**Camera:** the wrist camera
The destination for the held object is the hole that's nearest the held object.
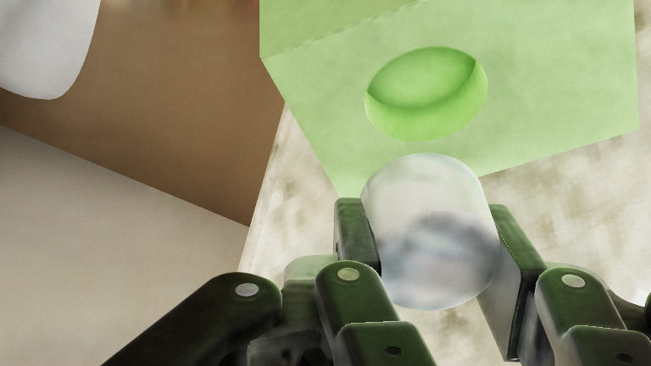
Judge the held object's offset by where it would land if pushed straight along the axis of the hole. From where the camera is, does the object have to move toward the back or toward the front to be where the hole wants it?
front

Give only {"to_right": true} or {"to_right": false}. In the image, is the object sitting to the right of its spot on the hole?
{"to_right": false}

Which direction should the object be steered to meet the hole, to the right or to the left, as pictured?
It should be steered to the right.

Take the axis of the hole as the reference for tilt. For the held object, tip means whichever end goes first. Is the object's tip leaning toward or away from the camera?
It's leaning away from the camera.
